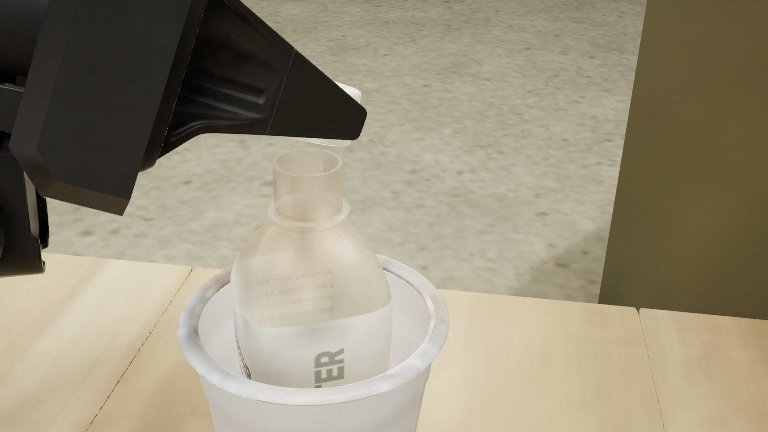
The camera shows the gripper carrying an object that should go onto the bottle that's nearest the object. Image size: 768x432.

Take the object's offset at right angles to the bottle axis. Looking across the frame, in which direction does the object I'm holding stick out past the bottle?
To the left.
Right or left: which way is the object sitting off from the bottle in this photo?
left
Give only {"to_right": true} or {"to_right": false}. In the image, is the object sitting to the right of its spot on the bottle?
{"to_right": false}
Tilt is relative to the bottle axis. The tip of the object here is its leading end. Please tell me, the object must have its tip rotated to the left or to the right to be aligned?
To the right.
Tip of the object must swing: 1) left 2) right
2
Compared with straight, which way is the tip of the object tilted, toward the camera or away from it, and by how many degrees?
Toward the camera, 14°
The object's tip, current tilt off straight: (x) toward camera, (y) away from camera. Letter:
x
